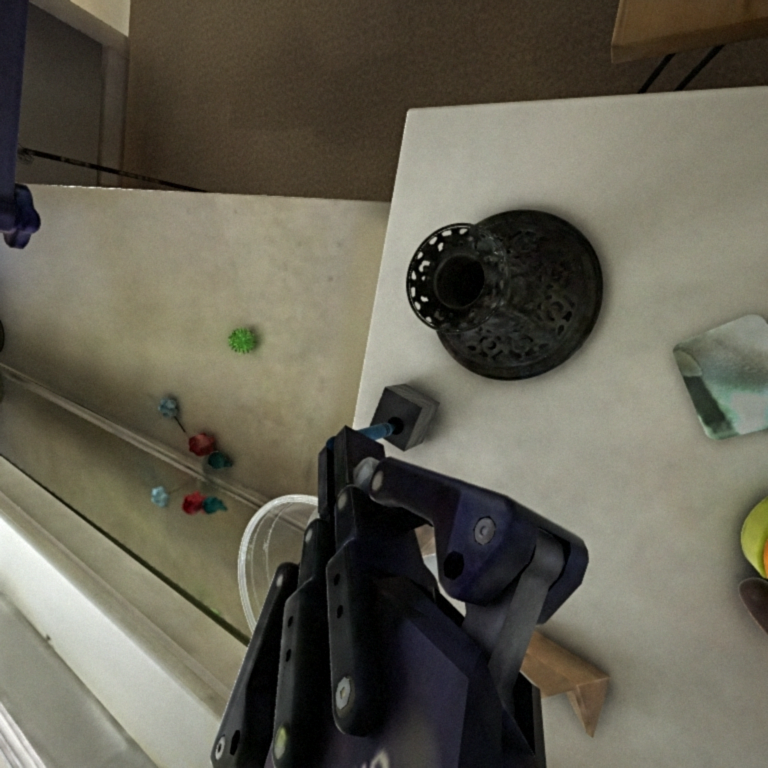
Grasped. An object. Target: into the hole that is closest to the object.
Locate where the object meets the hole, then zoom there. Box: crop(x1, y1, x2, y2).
crop(330, 380, 430, 480)
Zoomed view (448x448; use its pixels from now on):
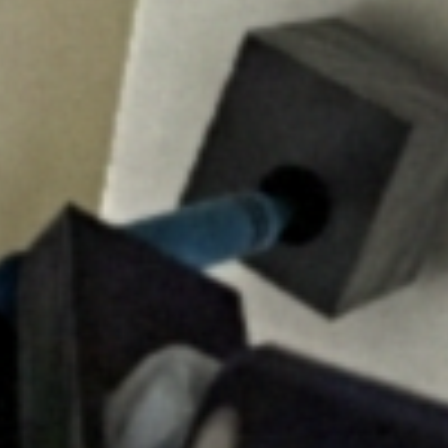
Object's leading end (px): (281, 211)
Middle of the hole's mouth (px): (292, 204)
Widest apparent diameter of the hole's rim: 84 px
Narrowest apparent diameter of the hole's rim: 71 px
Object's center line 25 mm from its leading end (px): (217, 231)
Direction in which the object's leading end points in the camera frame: [0.33, 0.00, 0.94]
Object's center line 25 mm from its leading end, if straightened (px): (183, 245)
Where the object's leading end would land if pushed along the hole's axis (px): (282, 211)
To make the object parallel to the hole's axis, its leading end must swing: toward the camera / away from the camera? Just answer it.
Toward
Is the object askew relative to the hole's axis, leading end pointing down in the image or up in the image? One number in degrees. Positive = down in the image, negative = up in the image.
0
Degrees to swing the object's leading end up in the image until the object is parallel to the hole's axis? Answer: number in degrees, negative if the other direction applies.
0
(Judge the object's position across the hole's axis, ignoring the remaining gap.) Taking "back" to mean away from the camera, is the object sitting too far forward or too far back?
too far back
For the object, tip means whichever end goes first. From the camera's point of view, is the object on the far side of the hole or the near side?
The far side
